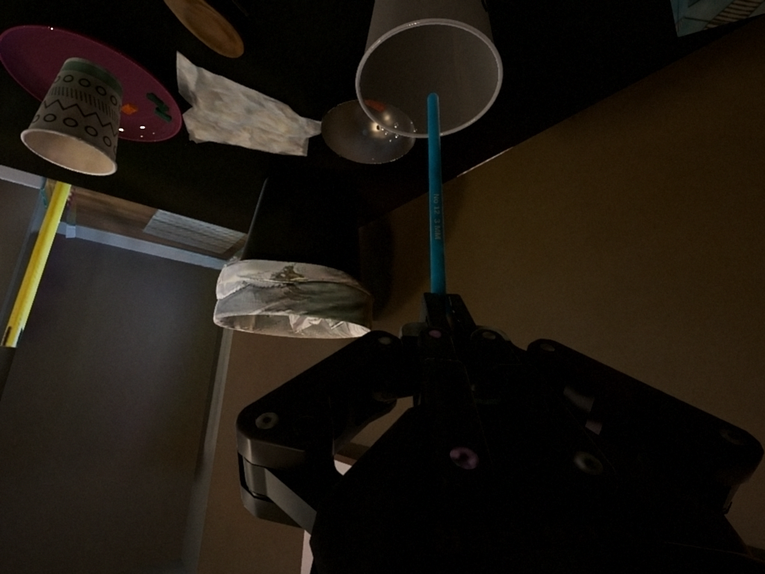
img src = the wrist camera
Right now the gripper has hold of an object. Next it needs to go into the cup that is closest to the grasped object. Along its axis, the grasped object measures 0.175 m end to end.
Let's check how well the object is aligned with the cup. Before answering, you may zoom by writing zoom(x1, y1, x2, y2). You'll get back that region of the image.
zoom(300, 0, 560, 260)
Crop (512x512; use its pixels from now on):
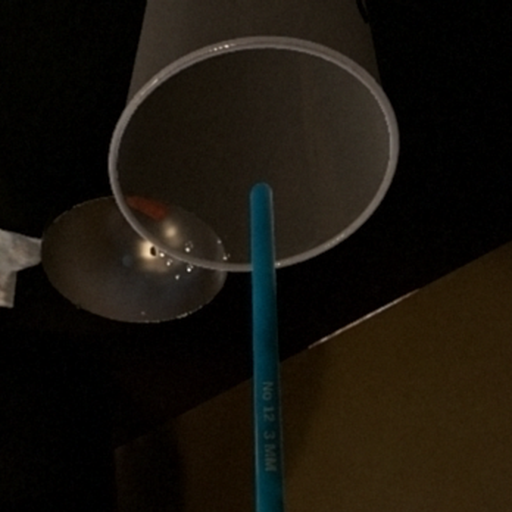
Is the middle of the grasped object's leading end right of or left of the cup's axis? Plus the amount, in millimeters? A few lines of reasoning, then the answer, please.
Leading end at [261, 191], cup at [250, 178]
Gap along the axis ≈ 5.8 mm
Pushed straight in, it lands at [261, 177]
Its miss has a component of 11.1 px right
Scale that way ≈ 2.92 px/mm
Offset = 11.1 / 2.92 = 3.8 mm
Final answer: 3.8 mm right
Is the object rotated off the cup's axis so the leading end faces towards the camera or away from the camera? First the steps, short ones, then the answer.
Leading end at [261, 191]
50 mm back along its center line: [264, 295]
If it were straight, that would be at [260, 319]
The difference has a component of 20.4 px towards the camera
At about 1.93 px/mm, that's 20.4 / 1.93 = 10.6 mm
Its rear end leans asin(10.6 / 50) = 12° that way, so its leading end points away from the camera
Final answer: Away
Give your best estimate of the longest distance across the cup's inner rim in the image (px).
276
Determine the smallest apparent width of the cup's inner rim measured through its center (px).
216
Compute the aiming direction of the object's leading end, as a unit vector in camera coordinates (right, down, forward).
[0.05, -0.89, 0.46]
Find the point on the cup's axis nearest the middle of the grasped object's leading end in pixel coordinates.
[250, 192]
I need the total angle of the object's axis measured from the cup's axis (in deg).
12
